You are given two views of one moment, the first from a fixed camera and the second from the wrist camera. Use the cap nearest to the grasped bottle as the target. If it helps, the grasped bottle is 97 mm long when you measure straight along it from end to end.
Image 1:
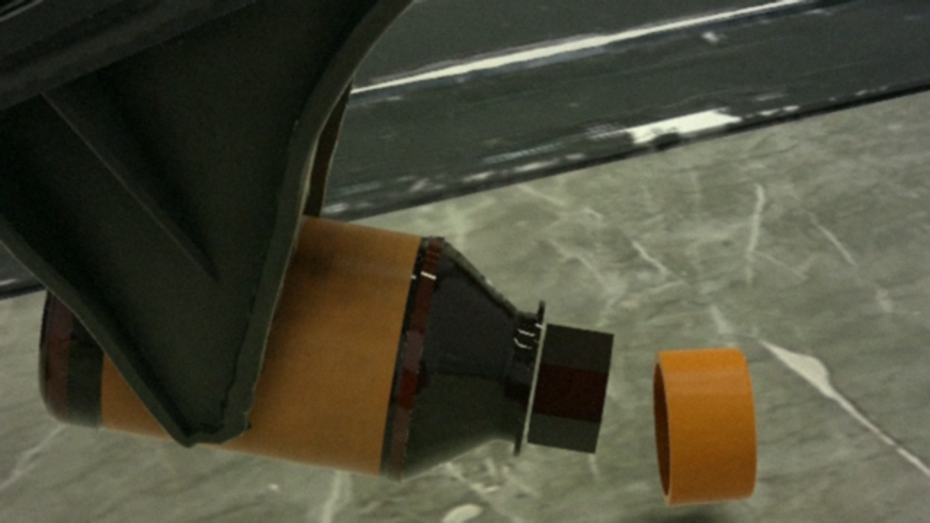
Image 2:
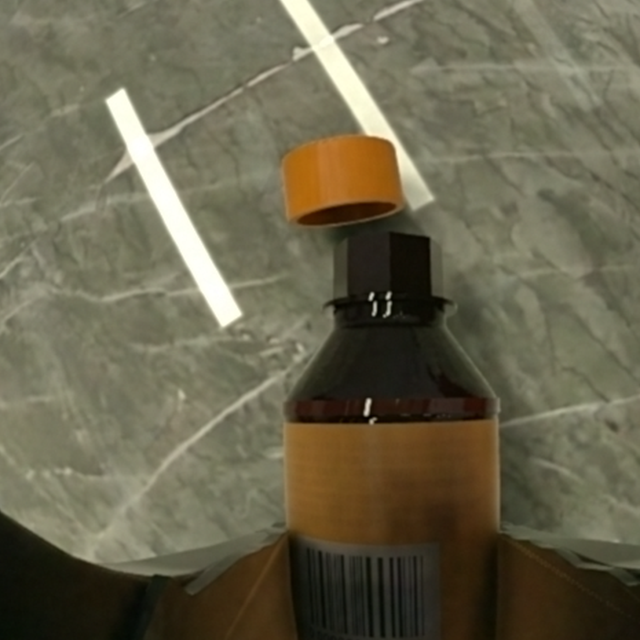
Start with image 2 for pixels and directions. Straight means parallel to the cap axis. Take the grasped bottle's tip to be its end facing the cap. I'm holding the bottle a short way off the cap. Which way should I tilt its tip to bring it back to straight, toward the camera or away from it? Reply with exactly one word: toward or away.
toward
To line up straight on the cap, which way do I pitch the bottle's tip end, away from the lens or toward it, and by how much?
Toward the lens, 11°
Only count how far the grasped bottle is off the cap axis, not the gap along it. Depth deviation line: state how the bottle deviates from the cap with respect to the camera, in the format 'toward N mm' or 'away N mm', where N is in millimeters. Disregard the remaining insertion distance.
toward 12.9 mm
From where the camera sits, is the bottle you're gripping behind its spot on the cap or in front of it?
In front
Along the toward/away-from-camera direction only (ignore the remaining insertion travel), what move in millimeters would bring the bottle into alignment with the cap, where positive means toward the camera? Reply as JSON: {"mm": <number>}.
{"mm": -12.9}
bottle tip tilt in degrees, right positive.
8
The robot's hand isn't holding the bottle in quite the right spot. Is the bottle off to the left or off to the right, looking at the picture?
It's off to the right.
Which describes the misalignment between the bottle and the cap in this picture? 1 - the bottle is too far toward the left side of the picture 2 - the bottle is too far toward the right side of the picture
2
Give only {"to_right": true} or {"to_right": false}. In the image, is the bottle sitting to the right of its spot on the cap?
{"to_right": true}
